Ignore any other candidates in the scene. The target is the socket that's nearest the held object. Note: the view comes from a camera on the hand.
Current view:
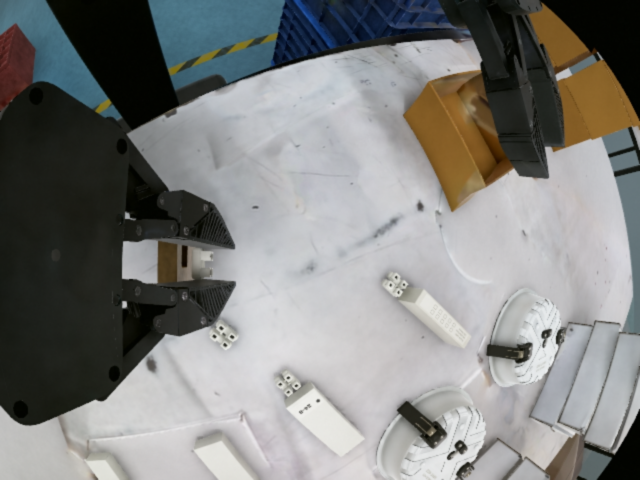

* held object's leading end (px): (193, 263)
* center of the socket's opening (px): (184, 250)
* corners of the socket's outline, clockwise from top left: (182, 232), (188, 235), (187, 267), (181, 267)
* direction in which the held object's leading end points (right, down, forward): [-0.97, -0.03, -0.25]
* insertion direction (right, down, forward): [-0.97, -0.02, -0.26]
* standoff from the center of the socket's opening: 8 mm
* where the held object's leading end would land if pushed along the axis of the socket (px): (183, 263)
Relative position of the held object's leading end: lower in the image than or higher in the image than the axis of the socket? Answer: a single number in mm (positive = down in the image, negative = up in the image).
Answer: 9
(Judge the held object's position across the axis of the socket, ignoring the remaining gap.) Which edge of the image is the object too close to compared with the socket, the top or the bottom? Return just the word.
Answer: bottom
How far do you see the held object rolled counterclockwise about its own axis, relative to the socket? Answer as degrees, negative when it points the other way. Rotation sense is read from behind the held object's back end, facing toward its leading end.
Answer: -0.7
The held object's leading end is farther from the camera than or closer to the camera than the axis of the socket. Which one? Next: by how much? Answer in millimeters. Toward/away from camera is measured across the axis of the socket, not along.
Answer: Hard to tell from this view: somewhere between 13 mm closer and 1 mm farther. I'd look again from closer, or from another side.
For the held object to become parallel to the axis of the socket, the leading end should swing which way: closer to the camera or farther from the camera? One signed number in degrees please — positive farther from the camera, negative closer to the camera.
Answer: 0.0
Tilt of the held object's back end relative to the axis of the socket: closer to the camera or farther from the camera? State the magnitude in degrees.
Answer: 0.0°
